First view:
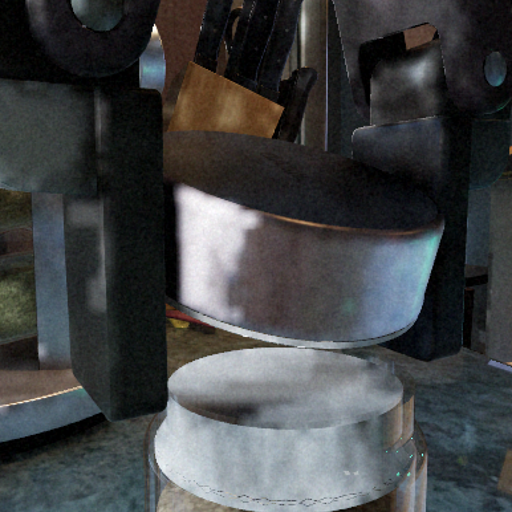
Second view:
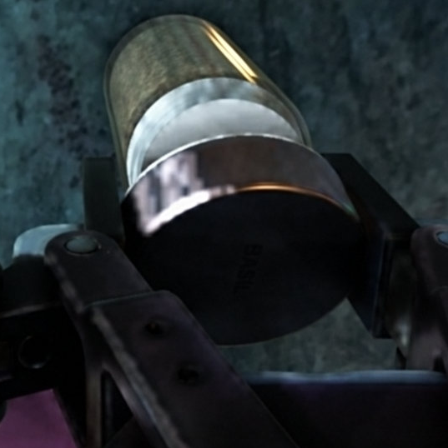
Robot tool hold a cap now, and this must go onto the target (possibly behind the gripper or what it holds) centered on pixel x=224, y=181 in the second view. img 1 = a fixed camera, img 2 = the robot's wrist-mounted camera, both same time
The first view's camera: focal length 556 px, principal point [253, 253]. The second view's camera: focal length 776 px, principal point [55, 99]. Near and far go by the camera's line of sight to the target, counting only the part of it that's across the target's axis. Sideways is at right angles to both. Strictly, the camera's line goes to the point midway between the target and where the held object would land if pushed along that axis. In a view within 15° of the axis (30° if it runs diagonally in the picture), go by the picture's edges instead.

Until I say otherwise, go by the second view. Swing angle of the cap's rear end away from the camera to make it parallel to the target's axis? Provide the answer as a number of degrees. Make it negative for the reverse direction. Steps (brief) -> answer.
Leading end at [227, 219]
10 mm back along its center line: [239, 258]
If it were straight, that would be at [238, 243]
The difference has a component of 16.0 px away from the camera
At about 4.86 px/mm, that's 16.0 / 4.86 = 3.3 mm
Its rear end leans asin(3.3 / 10) = 19° that way, so its leading end points towards the camera
Answer: -19
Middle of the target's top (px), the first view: [283, 373]
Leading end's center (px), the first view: [271, 265]
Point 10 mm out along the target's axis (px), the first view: [283, 310]
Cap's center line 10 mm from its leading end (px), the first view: [285, 203]
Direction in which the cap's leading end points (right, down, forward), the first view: [-0.20, 0.90, 0.38]
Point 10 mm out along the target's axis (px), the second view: [234, 200]
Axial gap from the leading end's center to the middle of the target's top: 17.5 mm
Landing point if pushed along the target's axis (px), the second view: [211, 184]
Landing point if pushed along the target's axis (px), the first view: [271, 377]

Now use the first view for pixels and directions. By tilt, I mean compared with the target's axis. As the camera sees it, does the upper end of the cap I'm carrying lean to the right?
Yes
